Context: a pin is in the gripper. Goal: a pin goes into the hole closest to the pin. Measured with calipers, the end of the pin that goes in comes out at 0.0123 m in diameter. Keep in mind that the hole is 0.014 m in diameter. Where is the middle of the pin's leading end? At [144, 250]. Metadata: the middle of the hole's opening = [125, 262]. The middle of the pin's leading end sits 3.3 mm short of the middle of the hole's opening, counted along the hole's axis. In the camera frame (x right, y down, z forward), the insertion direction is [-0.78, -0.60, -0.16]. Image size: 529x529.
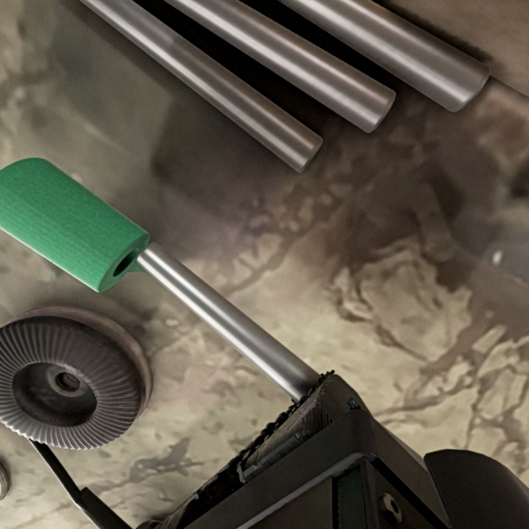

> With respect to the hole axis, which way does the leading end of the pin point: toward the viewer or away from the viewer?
away
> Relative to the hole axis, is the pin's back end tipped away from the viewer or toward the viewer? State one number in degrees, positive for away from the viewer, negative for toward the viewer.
-2
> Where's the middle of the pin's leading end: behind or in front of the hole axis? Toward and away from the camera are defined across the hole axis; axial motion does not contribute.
in front
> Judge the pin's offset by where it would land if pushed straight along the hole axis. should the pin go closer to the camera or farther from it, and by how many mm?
farther from the camera, 3.5 mm
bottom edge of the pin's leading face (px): [135, 260]
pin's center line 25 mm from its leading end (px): [194, 292]
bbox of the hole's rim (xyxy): [112, 248, 138, 276]
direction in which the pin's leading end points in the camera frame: [-0.74, -0.66, -0.11]
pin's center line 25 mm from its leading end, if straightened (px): [197, 288]
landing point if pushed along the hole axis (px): [137, 245]
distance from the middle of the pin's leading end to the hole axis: 8.6 mm
